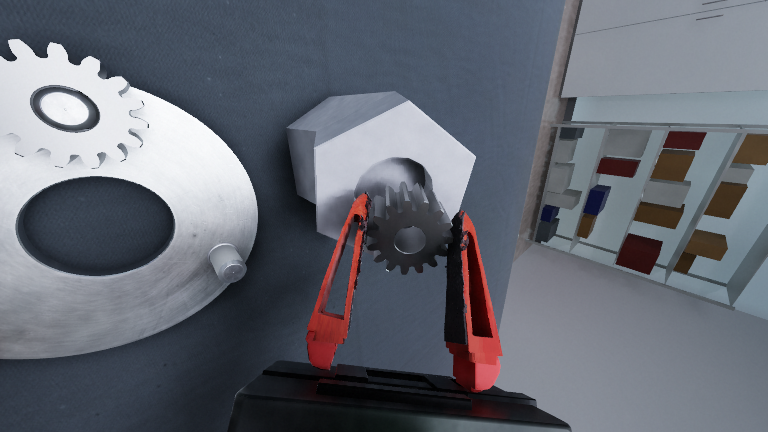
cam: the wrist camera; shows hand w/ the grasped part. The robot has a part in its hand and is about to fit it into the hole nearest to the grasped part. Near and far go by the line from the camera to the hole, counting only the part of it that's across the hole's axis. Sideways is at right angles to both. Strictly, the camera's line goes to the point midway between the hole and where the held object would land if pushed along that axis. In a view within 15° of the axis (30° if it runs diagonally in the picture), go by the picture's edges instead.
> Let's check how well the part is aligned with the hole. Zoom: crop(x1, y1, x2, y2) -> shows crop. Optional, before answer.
crop(300, 130, 460, 290)
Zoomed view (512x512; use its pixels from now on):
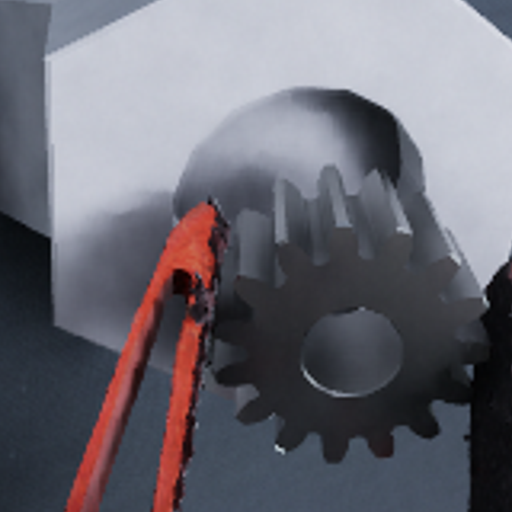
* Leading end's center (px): [337, 277]
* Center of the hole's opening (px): [302, 210]
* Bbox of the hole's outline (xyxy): [172, 87, 425, 315]
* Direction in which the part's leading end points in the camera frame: [-0.01, -0.45, 0.89]
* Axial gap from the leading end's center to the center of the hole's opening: 4.9 mm
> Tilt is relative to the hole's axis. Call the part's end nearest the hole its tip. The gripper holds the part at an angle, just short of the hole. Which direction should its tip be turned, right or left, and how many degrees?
Left, 6 degrees
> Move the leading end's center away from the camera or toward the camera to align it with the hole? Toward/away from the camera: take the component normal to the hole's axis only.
Toward
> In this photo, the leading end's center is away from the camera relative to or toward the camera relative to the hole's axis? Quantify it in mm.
Away, 12.7 mm
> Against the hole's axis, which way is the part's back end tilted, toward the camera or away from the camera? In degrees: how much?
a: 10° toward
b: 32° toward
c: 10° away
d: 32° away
a
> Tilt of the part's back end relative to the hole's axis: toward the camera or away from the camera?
Toward
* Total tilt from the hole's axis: 12°
